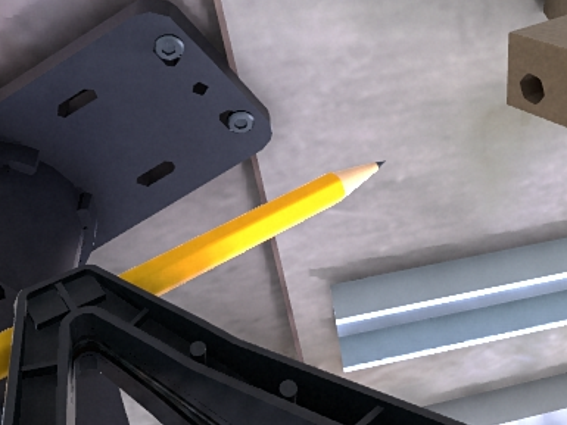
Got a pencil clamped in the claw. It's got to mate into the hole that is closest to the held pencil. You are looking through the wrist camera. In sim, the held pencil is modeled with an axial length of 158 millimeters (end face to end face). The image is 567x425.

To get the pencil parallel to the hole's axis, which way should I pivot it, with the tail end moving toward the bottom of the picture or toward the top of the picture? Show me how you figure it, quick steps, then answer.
Leading end at (386, 160)
50 mm back along its center line: (205, 252)
If it were straight, that would be at (195, 235)
The difference has a component of 19.1 px toward the bottom of the picture
At about 5.02 px/mm, that's 19.1 / 5.02 = 3.8 mm
Its tail end leans asin(3.8 / 50) = 4° that way, so its leading end points toward the top of the picture
So: up
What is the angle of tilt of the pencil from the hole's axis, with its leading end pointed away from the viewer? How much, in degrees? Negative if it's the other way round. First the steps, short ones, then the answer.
If it were straight, the pencil would be seen about 56° from end-on
It's seen about 55° from end-on
Its tail end leans 56 - 55 = 1° toward the viewer, so its leading end points away from the viewer
So: 1
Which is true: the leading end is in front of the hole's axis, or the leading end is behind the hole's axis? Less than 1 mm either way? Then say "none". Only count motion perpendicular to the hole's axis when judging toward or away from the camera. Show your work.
Leading end at (386, 160), hole at (532, 88)
Gap along the axis ≈ 51.4 mm
Pushed straight in, it lands at (526, 105)
Its miss has a component of 11.1 px away from the viewer
Scale that way ≈ 2.56 px/mm
Offset = 11.1 / 2.56 = 4.3 mm
So: behind
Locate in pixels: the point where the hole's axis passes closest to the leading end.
(389, 142)
